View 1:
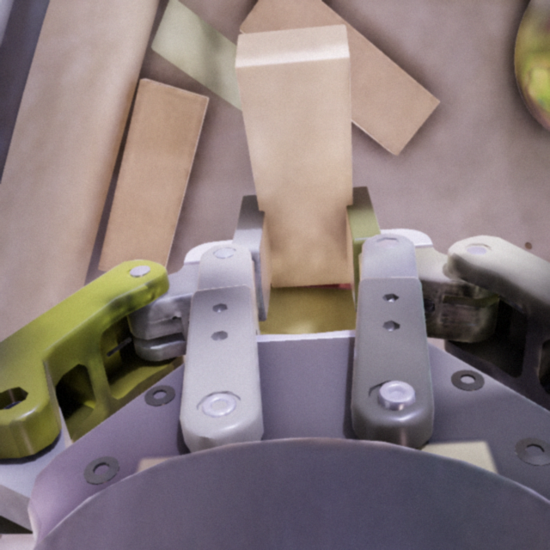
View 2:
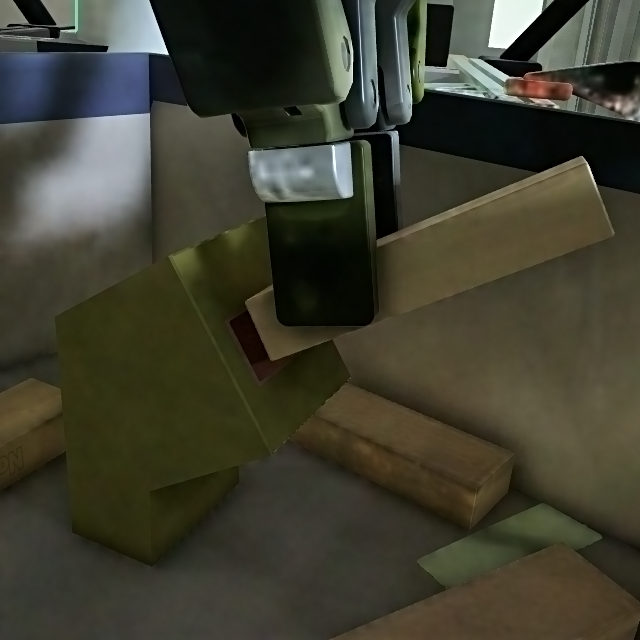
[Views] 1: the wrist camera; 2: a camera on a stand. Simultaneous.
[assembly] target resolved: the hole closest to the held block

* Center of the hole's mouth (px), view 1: [310, 267]
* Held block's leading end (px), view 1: [312, 268]
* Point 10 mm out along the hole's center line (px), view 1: [315, 246]
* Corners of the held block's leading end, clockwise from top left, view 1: [272, 253], [351, 248], [354, 283], [272, 288]
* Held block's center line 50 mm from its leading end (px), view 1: [300, 136]
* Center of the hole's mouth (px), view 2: [272, 332]
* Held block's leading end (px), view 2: [276, 317]
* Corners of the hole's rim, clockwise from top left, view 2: [228, 321], [284, 287], [311, 341], [259, 382]
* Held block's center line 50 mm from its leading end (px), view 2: [477, 239]
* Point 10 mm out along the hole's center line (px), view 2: [305, 318]
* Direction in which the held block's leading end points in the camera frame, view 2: [-0.87, 0.33, 0.36]
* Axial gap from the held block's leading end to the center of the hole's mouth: 2.8 mm
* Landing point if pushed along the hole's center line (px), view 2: [267, 321]
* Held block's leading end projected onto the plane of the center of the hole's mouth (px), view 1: [311, 273]
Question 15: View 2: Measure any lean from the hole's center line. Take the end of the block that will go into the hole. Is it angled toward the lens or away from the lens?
Toward the lens
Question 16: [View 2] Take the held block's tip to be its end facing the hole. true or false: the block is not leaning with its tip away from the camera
true
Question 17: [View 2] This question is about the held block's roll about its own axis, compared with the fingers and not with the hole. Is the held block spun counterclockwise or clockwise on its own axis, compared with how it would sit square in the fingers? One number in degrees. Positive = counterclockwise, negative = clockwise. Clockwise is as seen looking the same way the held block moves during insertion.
-0.5
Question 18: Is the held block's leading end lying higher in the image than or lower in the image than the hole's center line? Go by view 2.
Higher
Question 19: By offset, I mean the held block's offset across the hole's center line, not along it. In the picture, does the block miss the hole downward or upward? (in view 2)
It misses upward in the picture.
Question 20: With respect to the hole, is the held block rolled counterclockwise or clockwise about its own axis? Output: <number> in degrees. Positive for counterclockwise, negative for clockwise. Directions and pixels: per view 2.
-1.0
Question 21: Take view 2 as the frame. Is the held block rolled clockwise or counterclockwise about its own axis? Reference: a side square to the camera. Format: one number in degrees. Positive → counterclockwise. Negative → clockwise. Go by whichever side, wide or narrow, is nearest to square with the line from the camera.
6.3
